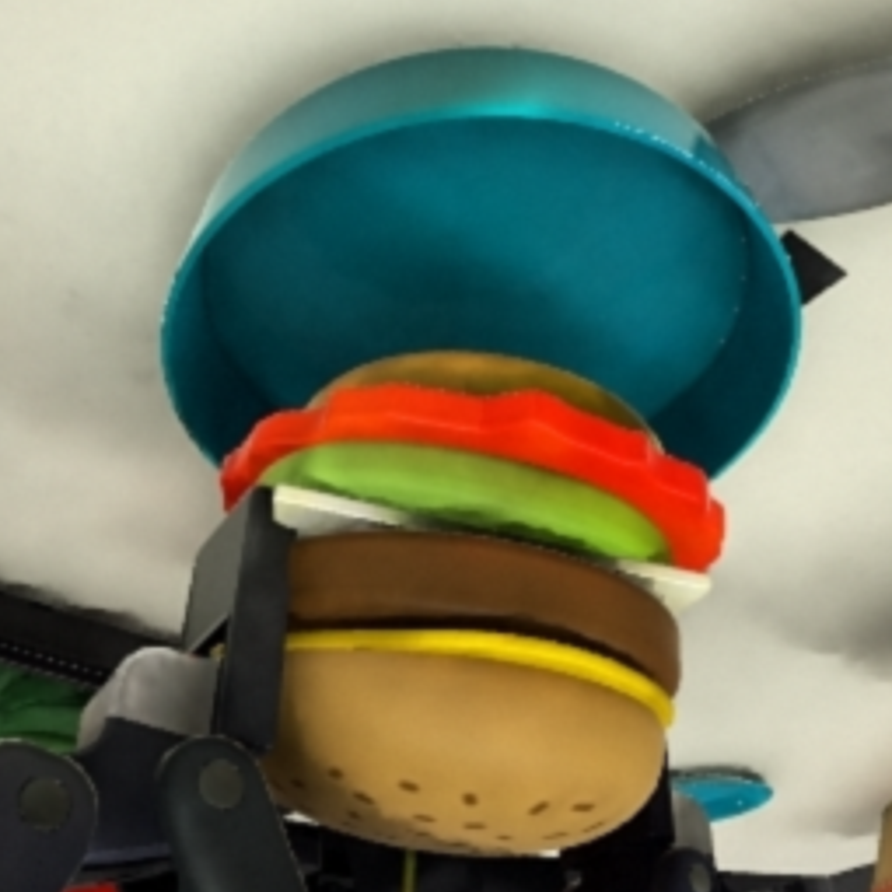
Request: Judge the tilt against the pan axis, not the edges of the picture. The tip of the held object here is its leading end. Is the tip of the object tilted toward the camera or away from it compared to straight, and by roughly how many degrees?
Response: Toward the camera, 7°

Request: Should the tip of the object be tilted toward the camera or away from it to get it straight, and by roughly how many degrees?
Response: Away from the camera, 7°

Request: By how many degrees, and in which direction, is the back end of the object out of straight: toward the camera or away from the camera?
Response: 7°, away from the camera

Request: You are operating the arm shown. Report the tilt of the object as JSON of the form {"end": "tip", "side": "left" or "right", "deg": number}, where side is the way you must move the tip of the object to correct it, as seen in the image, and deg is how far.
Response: {"end": "tip", "side": "left", "deg": 9}

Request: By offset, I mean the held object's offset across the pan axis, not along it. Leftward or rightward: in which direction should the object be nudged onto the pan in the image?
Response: Rightward

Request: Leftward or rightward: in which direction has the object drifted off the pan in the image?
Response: Leftward

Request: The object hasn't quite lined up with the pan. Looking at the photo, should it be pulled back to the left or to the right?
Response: It should be pulled back to the right.
